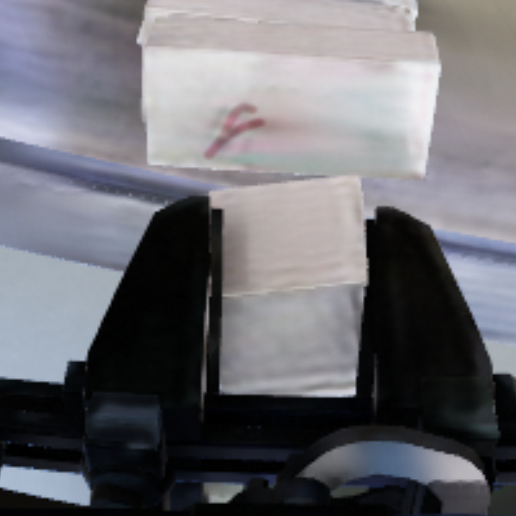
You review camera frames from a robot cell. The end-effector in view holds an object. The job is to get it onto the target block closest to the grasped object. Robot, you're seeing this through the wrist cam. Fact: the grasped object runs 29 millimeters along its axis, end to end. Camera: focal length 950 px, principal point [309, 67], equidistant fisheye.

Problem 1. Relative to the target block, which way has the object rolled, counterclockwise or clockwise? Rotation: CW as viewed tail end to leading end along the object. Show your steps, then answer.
Across its leading end, its midline runs from [220, 245] to [367, 229]
Matched to the target block, that would run from [219, 234] to [367, 240]
So it's rolled about 11° counterclockwise
=> counterclockwise
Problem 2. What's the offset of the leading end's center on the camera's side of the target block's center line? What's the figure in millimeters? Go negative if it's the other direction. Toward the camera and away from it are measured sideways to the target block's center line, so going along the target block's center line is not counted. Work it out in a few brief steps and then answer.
Leading end at [293, 238], target block at [288, 118]
Gap along the axis ≈ 22.6 mm
Pushed straight on, it lands at [296, 170]
Its miss has a component of 51.7 px away from the camera
Scale that way ≈ 3.98 px/mm
Offset = 51.7 / 3.98 = 13.0 mm
=> -13.0
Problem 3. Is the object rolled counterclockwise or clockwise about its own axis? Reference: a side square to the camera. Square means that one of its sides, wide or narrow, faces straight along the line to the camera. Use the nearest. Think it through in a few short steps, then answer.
Across its leading end, its midline runs from [220, 245] to [367, 229]
Square to the camera, that would run from [219, 237] to [367, 238]
So it's rolled about 9° counterclockwise
=> counterclockwise
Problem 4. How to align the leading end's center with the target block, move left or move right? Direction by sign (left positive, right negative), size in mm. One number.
2.4
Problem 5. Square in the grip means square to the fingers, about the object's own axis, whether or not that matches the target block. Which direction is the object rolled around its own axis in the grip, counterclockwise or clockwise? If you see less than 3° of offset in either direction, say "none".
counterclockwise
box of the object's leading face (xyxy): [206, 171, 374, 296]
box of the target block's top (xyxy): [142, 47, 441, 183]
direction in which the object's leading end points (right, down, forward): [-0.01, -0.51, 0.86]
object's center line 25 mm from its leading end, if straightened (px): [288, 329]
